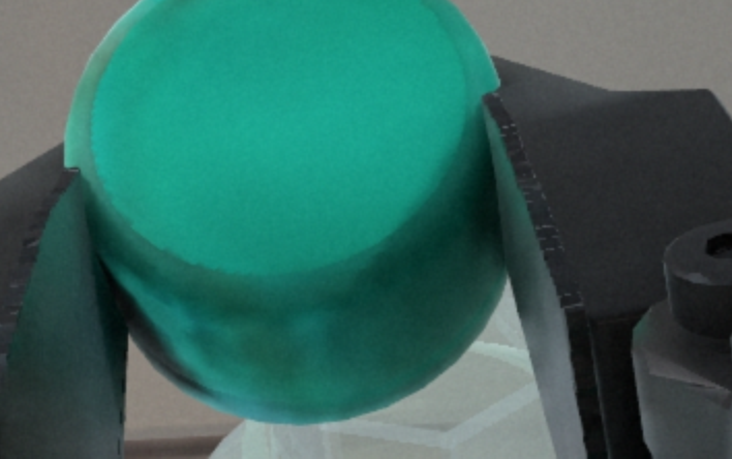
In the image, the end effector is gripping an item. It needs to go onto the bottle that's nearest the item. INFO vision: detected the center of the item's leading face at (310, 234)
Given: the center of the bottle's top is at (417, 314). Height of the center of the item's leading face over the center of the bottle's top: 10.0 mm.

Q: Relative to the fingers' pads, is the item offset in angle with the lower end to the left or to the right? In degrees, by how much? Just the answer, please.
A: 0°
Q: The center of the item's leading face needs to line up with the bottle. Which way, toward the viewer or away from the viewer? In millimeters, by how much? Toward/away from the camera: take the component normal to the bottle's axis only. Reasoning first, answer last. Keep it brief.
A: Lower end at (310, 234), bottle at (417, 314)
Gap along the axis ≈ 10.0 mm
Pushed straight on, it lands at (322, 318)
Its miss has a component of 6.2 px away from the viewer
Scale that way ≈ 10.0 px/mm
Offset = 6.2 / 10.0 = 0.6 mm
=> Toward, 0.6 mm
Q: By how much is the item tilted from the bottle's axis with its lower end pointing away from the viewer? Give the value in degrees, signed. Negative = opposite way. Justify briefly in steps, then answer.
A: Lower end at (310, 234)
10 mm back along its center line: (292, 165)
If it were straight, that would be at (297, 140)
The difference has a component of 21.1 px toward the viewer
At about 10.01 px/mm, that's 21.1 / 10.01 = 2.1 mm
Its back end leans asin(2.1 / 10) = 12° that way, so its lower end points away from the viewer
=> 12
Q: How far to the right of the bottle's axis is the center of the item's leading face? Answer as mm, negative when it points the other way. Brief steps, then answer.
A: Lower end at (310, 234), bottle at (417, 314)
Gap along the axis ≈ 10.0 mm
Pushed straight on, it lands at (322, 318)
Its miss has a component of 94.5 px to the left
Scale that way ≈ 12.7 px/mm
Offset = 94.5 / 12.7 = 7.4 mm
=> -7.4
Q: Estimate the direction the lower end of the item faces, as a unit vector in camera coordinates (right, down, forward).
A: [0.12, 0.61, 0.78]
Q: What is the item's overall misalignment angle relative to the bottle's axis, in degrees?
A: 13°
